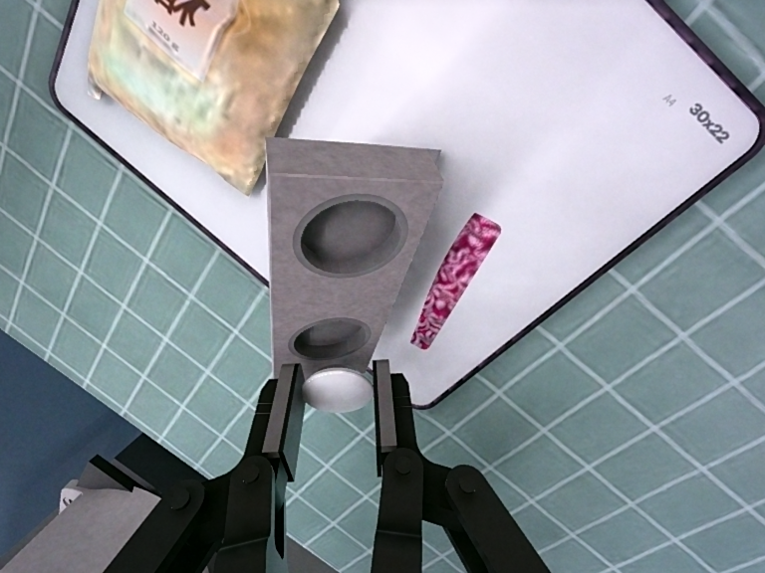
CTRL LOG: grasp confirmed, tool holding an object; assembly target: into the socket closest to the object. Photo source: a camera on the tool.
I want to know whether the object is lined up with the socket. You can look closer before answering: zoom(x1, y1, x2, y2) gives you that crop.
zoom(280, 300, 430, 450)
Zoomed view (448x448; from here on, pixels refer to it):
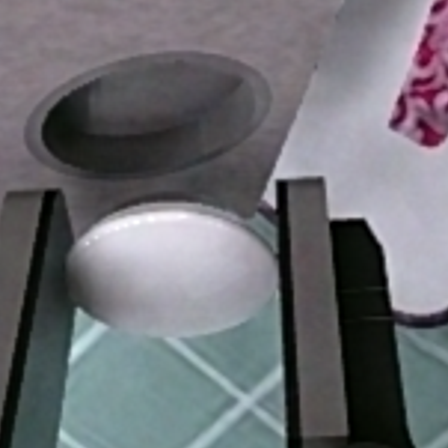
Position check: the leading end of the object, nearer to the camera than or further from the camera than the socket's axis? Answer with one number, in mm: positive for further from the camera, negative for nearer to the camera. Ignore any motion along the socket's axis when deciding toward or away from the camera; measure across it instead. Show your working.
Leading end at [174, 232], socket at [151, 121]
Gap along the axis ≈ 13.2 mm
Pushed straight in, it lands at [160, 148]
Its miss has a component of 28.7 px further from the camera
Scale that way ≈ 3.33 px/mm
Offset = 28.7 / 3.33 = 8.6 mm
Final answer: 8.6
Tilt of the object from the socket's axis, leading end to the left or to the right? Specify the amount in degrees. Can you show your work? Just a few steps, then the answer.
Leading end at [174, 232]
10 mm back along its center line: [171, 296]
If it were straight, that would be at [186, 301]
The difference has a component of 13.7 px to the left
At about 7.57 px/mm, that's 13.7 / 7.57 = 1.8 mm
Its back end leans asin(1.8 / 10) = 10° that way, so its leading end points to the right
Final answer: 10 degrees right
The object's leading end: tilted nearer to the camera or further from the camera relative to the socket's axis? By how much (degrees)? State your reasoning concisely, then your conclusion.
If it were straight, the object would be seen about 67° from end-on
It's seen about 56° from end-on
Its back end leans 67 - 56 = 11° nearer to the camera, so its leading end points further from the camera
Final answer: 11 degrees further
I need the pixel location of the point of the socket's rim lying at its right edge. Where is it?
[256, 100]
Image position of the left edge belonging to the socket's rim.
[42, 142]
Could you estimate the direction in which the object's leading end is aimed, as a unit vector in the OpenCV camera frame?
[-0.05, -0.67, 0.74]
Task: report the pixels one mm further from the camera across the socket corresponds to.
3.5
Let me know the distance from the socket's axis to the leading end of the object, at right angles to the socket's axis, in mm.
8.6
